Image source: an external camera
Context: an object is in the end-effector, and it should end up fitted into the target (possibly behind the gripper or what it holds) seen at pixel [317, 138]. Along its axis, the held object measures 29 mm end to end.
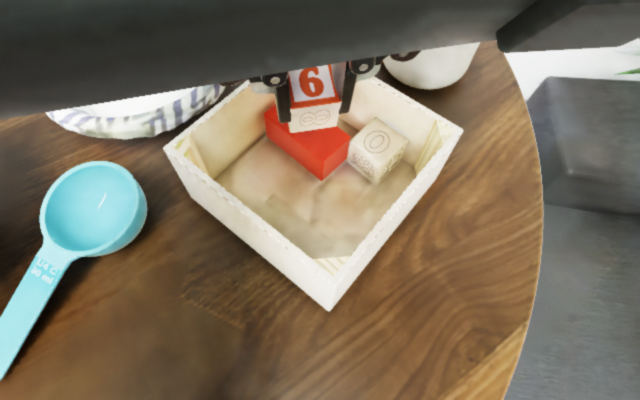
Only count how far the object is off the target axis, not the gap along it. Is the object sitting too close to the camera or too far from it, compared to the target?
Too far
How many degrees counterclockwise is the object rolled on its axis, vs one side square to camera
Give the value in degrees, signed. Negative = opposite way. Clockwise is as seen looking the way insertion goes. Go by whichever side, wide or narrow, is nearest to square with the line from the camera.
+13.8
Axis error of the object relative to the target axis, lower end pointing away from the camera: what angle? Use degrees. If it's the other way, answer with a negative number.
+10.0
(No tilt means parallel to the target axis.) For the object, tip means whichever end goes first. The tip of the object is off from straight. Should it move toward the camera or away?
toward
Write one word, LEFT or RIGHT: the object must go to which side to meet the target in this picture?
RIGHT
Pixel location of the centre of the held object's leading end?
[309, 109]
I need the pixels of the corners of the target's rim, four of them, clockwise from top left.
[172, 147], [305, 39], [454, 130], [333, 276]
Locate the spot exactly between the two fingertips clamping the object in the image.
[311, 103]
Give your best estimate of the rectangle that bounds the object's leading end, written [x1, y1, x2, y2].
[282, 85, 336, 134]
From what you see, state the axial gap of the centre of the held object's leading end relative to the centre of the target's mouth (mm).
9.2
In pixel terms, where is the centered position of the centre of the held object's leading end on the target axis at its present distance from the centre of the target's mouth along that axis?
[317, 129]
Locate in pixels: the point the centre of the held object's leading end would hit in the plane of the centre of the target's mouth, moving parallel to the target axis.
[309, 119]
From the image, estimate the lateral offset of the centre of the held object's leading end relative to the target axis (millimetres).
16.0
